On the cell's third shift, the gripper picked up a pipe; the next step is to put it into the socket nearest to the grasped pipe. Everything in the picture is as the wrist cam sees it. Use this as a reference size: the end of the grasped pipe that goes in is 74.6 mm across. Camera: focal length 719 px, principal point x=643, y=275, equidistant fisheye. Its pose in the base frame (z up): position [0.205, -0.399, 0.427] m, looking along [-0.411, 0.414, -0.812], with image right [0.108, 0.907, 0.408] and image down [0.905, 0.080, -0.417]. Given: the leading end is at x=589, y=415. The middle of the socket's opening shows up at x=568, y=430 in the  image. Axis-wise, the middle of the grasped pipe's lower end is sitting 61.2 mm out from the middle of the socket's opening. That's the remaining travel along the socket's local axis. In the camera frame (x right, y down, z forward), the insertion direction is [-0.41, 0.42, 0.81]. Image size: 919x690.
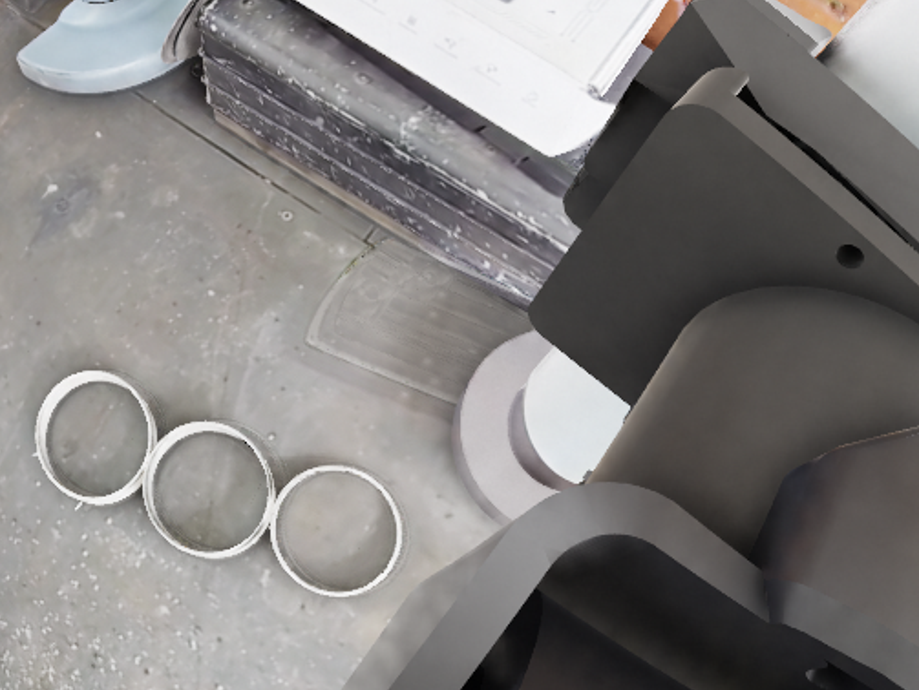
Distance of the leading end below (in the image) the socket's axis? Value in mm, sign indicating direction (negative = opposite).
+8.0

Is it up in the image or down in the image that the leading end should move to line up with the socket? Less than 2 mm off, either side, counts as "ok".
Up

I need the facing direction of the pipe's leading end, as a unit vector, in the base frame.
[0.03, -0.03, -1.00]

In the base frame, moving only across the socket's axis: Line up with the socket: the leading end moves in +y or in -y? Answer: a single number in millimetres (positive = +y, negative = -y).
+9.4

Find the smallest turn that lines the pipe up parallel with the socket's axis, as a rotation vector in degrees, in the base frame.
[1, 2, 0]

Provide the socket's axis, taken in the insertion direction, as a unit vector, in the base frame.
[0.00, 0.00, -1.00]

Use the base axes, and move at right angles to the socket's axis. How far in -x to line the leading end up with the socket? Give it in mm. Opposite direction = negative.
+6.9

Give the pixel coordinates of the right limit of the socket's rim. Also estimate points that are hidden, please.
x=626, y=437

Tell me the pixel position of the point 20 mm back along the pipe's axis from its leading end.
x=604, y=404

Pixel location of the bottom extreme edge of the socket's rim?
x=566, y=492

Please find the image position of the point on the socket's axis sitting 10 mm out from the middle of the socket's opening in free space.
x=573, y=426

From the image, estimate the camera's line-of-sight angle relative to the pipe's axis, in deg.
27°

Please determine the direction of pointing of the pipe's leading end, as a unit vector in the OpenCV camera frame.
[-0.43, 0.45, 0.79]

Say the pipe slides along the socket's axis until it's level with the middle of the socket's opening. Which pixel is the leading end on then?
x=554, y=441
